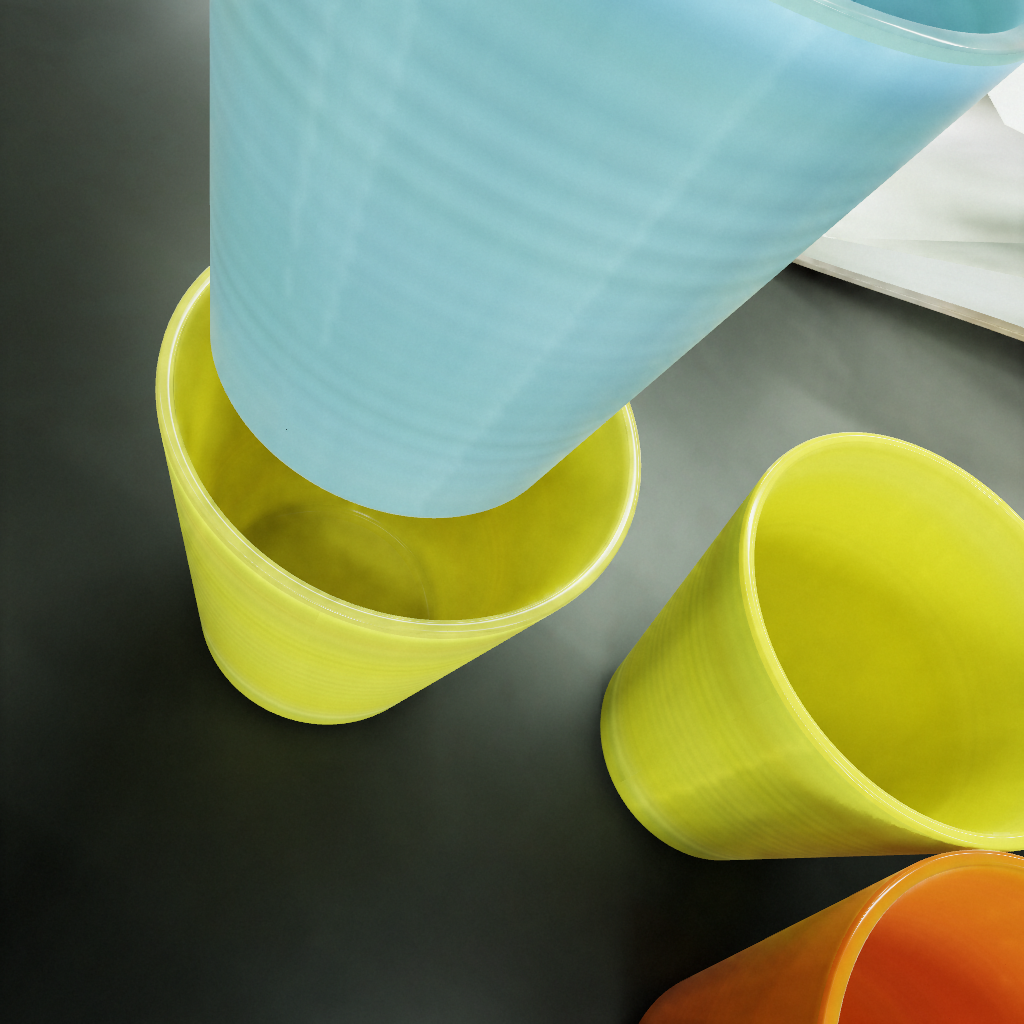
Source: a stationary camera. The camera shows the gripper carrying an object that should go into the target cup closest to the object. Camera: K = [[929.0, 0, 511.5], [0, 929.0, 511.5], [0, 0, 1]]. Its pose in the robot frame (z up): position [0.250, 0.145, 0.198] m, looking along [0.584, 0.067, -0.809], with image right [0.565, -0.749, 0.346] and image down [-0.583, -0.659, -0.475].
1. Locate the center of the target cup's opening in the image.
(420, 402)
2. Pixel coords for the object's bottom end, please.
(396, 367)
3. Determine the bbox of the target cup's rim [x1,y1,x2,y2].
[176, 225, 629, 616]
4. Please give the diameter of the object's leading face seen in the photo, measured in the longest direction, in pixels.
368 px
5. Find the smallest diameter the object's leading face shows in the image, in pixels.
262 px
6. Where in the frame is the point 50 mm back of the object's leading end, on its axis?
(533, 81)
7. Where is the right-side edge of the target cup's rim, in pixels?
(627, 495)
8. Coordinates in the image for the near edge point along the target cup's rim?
(337, 598)
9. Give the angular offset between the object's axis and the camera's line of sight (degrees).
44°
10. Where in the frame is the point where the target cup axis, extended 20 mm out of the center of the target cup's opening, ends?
(458, 320)
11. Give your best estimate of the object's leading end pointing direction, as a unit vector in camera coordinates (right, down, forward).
[-0.40, 0.52, 0.76]
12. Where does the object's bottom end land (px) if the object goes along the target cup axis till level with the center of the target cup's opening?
(387, 387)
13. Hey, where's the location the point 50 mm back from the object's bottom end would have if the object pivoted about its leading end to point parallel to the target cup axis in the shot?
(509, 89)
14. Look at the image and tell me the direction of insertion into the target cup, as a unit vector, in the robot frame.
[0.00, 0.00, -1.00]
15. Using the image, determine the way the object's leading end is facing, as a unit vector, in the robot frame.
[-0.08, 0.01, -1.00]
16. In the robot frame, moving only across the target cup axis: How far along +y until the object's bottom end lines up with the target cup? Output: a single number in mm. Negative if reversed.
-5
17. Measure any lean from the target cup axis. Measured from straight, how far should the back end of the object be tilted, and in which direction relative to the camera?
4°, toward the camera
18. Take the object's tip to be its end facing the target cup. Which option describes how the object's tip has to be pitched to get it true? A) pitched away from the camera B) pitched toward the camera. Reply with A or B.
A
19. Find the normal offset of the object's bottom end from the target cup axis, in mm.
6 mm
